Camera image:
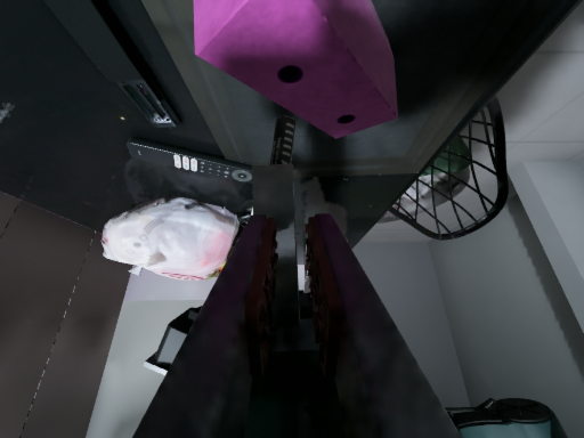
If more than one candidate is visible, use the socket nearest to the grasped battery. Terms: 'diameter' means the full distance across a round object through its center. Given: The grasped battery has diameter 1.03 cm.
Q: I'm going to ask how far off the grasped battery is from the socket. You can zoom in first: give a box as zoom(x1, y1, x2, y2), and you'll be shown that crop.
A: zoom(200, 0, 400, 200)
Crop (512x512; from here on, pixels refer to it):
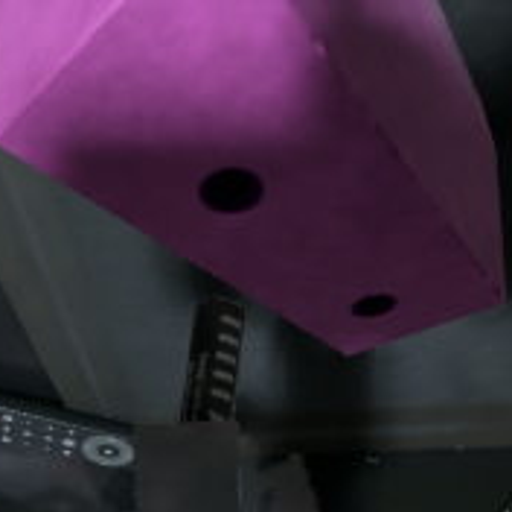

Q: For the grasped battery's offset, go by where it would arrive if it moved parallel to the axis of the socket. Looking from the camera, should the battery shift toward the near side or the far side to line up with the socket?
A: Far side

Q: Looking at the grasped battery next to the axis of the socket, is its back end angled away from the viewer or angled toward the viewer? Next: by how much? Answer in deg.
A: toward, 1°

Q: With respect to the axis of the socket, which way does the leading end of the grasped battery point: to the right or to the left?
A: right
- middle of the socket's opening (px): [231, 192]
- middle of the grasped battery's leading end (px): [221, 310]
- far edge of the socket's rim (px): [231, 211]
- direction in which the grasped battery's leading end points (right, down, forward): [0.13, -0.99, 0.06]
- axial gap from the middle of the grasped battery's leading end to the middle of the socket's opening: 31.9 mm
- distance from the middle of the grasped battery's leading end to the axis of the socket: 11.9 mm
